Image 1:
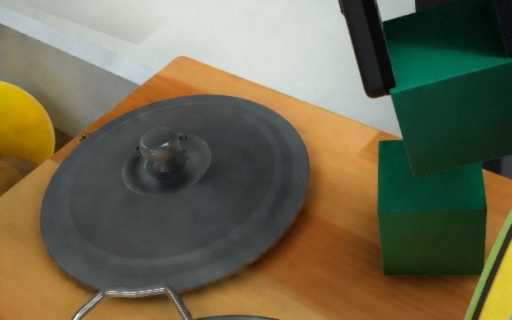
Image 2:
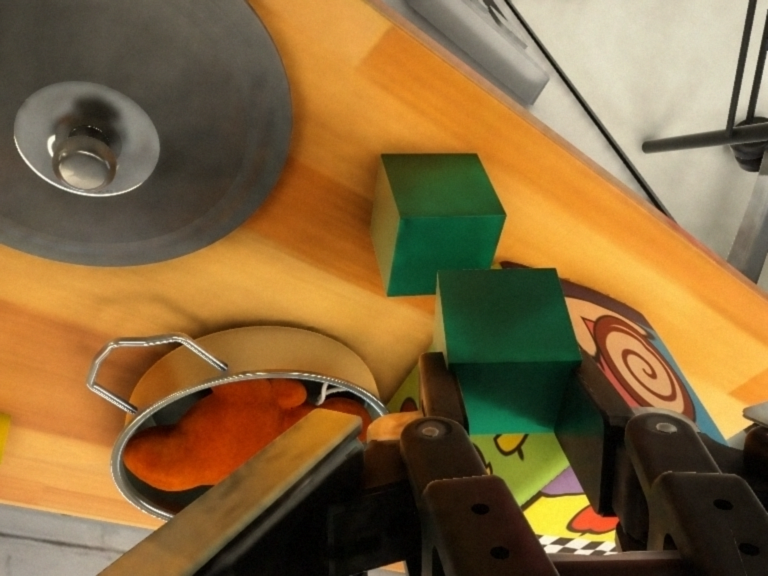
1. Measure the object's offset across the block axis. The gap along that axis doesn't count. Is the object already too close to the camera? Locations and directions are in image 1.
Yes
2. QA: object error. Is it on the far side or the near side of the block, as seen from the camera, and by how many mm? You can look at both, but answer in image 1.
Near side, 1.0 mm
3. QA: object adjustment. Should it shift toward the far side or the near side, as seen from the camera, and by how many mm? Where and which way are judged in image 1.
Far side, 1.0 mm
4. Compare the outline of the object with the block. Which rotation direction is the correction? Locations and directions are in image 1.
Clockwise
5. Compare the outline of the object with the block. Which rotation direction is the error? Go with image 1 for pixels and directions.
Counterclockwise
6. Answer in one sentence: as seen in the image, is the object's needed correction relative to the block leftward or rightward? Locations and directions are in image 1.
Its needed correction is leftward.
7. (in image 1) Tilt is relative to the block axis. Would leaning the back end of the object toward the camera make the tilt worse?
Yes
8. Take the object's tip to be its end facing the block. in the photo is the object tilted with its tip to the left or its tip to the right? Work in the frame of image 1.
right
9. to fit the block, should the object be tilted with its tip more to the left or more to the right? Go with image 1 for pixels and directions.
left
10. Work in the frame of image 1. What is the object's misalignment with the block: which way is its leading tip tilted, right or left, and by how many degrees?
Right, 9 degrees
